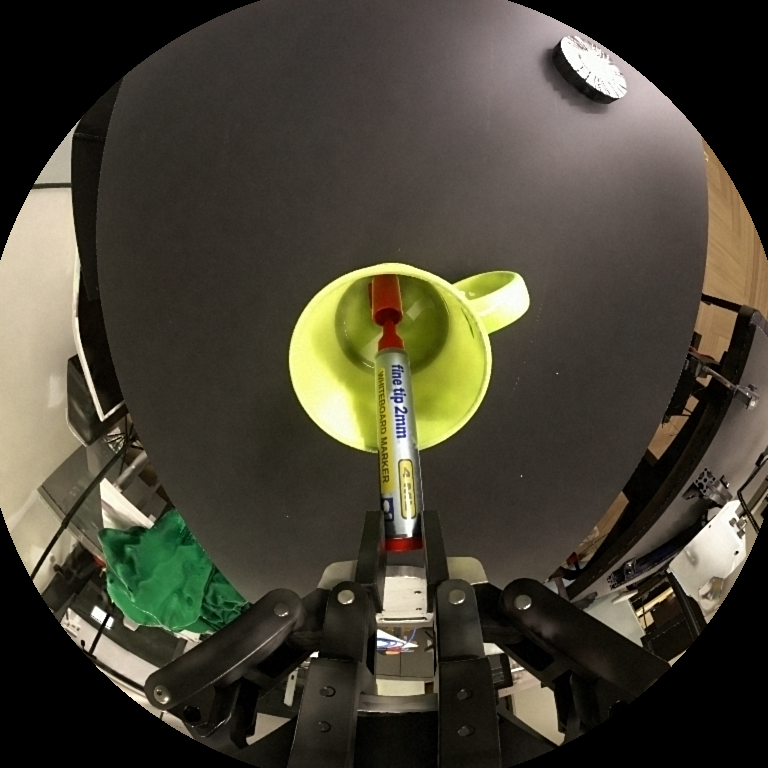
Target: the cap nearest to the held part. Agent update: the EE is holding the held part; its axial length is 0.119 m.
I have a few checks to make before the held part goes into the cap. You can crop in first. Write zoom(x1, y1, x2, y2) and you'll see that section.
zoom(340, 280, 440, 380)
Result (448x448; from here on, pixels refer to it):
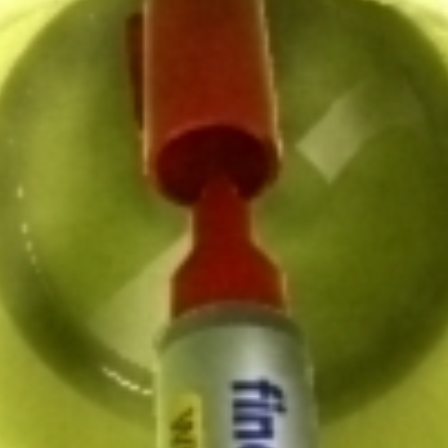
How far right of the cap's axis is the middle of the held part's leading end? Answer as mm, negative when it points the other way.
+0.5
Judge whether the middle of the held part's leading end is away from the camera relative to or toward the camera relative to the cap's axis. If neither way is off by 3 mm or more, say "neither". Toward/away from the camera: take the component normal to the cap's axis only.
neither
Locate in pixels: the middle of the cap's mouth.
(213, 167)
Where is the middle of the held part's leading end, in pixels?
(217, 175)
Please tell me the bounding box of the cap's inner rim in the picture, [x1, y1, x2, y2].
[154, 126, 272, 204]
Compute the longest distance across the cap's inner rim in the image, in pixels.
118
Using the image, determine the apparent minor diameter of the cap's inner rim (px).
78
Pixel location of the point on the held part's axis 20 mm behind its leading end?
(227, 299)
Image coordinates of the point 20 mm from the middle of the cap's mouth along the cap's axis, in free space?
(220, 291)
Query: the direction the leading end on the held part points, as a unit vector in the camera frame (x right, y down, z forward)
[-0.05, -0.87, 0.48]
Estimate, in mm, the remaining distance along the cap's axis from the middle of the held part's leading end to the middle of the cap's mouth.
1.3 mm
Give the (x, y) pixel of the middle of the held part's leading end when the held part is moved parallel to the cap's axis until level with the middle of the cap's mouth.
(217, 167)
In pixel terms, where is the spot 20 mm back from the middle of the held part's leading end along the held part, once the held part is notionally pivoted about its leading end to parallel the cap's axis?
(225, 300)
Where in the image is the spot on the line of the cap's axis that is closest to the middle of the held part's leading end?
(213, 174)
